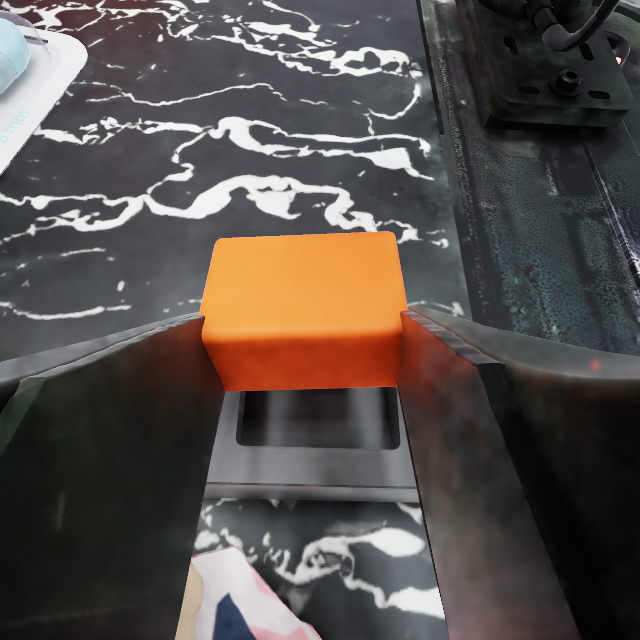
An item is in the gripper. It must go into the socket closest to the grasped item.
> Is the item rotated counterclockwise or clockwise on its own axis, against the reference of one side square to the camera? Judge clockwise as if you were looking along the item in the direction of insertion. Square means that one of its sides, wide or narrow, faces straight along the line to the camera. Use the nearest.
clockwise
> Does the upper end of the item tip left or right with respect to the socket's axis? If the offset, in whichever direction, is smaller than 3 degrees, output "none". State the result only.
left
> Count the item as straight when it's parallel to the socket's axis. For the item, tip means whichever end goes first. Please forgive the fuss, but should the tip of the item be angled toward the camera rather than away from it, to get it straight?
No
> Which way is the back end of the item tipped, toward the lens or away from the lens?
Away from the lens
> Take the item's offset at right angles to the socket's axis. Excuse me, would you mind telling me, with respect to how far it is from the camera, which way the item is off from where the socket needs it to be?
Too far from the camera
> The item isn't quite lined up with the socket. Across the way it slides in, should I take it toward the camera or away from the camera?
toward
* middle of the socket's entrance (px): [319, 390]
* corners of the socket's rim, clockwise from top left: [245, 336], [393, 341], [401, 449], [234, 445]
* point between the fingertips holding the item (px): [304, 302]
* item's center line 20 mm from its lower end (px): [303, 283]
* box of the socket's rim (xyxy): [234, 336, 401, 449]
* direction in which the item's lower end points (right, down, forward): [0.05, 0.65, 0.76]
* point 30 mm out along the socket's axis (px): [326, 345]
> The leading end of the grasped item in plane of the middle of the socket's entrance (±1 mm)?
no
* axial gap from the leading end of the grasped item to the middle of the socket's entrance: 20.3 mm
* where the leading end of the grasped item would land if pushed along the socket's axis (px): [306, 369]
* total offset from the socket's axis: 7.3 mm
